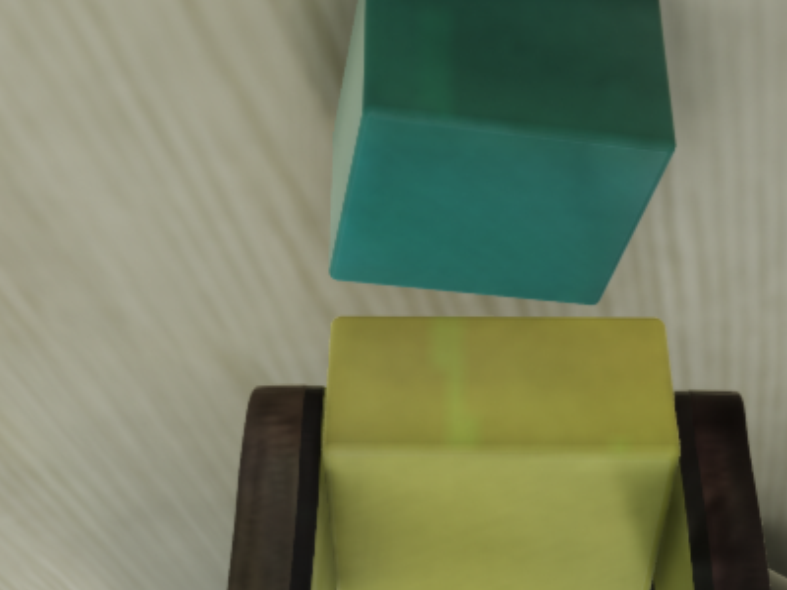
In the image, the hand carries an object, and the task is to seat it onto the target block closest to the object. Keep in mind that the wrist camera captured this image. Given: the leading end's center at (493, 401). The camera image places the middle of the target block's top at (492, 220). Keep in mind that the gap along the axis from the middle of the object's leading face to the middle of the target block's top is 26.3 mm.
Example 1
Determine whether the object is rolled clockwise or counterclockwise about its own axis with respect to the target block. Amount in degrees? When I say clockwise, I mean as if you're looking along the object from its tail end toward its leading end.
counterclockwise, 10°
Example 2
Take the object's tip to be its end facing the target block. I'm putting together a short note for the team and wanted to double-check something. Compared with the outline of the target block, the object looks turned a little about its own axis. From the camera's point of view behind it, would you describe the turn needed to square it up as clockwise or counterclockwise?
Clockwise
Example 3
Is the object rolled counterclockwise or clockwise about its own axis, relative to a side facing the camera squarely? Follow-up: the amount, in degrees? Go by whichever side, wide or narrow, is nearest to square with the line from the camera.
clockwise, 3°
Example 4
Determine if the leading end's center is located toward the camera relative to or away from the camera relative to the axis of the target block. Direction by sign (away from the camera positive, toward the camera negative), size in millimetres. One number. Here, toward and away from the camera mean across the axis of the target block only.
-4.0
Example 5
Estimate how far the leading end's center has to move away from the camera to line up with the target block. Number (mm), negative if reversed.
4.0
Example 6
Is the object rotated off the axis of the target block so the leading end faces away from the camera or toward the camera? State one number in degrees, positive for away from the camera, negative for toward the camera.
8
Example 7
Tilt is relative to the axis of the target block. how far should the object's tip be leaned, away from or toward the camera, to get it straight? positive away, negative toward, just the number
-8°
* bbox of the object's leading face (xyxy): [330, 310, 666, 479]
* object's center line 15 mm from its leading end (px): (496, 521)
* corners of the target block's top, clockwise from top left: (362, 110), (681, 147), (599, 310), (326, 284)
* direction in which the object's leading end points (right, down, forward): [0.01, -0.79, 0.62]
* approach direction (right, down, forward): [-0.01, -0.87, 0.50]
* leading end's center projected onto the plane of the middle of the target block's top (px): (487, 198)
